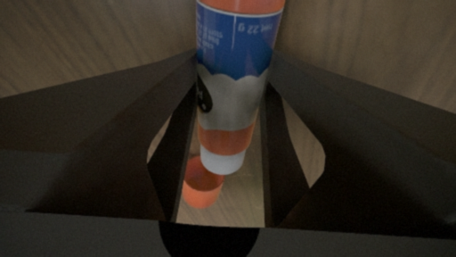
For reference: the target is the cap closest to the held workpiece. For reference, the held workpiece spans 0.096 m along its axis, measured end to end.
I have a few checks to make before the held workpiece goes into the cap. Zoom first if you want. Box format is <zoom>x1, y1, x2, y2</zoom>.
<zoom>100, 7, 350, 257</zoom>
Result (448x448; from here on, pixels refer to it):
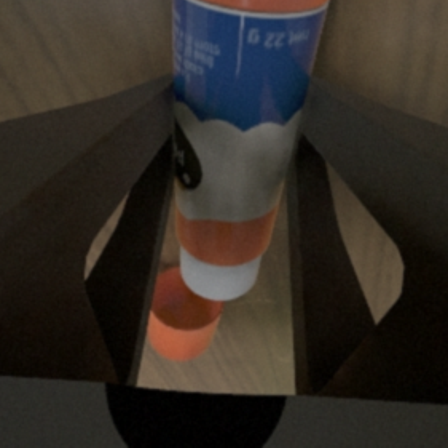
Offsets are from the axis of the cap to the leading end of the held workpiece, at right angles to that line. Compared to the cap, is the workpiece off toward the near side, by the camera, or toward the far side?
Toward the near side, 1.5 mm.
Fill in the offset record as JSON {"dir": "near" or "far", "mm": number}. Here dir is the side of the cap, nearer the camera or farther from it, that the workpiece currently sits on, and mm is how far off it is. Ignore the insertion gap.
{"dir": "near", "mm": 1.5}
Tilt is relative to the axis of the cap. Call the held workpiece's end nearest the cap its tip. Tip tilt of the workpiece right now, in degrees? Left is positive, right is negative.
-5°
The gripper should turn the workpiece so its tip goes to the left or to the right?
So the tip goes to the left.
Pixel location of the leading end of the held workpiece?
(219, 267)
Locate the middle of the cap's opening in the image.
(186, 295)
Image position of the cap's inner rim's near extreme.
(179, 327)
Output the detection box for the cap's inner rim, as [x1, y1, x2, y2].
[150, 266, 221, 328]
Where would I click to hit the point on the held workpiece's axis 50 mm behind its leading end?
(234, 131)
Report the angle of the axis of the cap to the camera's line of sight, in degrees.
33°
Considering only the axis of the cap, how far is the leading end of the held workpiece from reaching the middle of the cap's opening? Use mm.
21.7 mm
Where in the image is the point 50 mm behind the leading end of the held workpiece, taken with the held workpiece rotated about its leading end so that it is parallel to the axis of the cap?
(253, 133)
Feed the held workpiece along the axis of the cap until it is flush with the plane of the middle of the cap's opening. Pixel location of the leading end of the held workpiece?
(209, 304)
